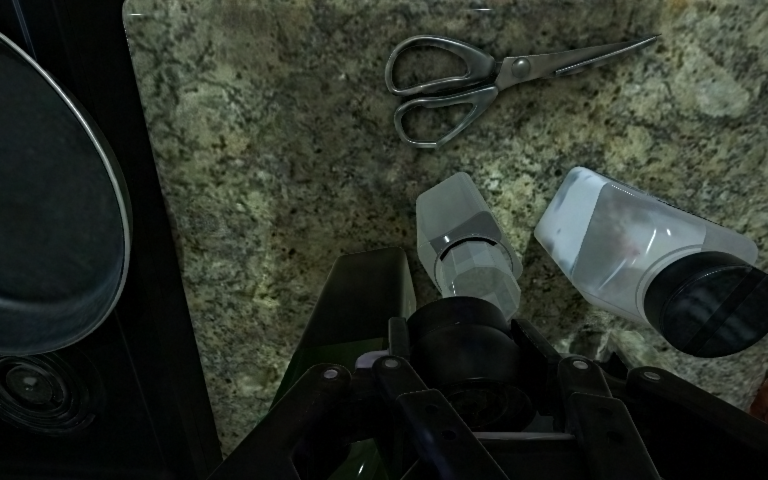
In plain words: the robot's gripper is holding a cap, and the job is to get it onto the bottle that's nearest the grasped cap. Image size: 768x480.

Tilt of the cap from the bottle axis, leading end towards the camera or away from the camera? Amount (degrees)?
14° towards
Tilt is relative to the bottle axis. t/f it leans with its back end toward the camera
false
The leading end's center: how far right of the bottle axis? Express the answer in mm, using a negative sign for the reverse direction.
-17.0
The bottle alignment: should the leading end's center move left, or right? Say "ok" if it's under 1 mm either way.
Right
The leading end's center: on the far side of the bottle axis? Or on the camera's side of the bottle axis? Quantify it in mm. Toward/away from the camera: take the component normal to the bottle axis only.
8.2 mm to the camera's side
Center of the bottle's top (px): (481, 298)
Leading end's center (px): (454, 333)
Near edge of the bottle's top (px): (474, 265)
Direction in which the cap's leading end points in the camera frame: [-0.01, -0.59, 0.81]
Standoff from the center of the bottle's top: 36.9 mm
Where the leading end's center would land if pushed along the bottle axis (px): (447, 292)
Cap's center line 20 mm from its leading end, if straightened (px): (459, 363)
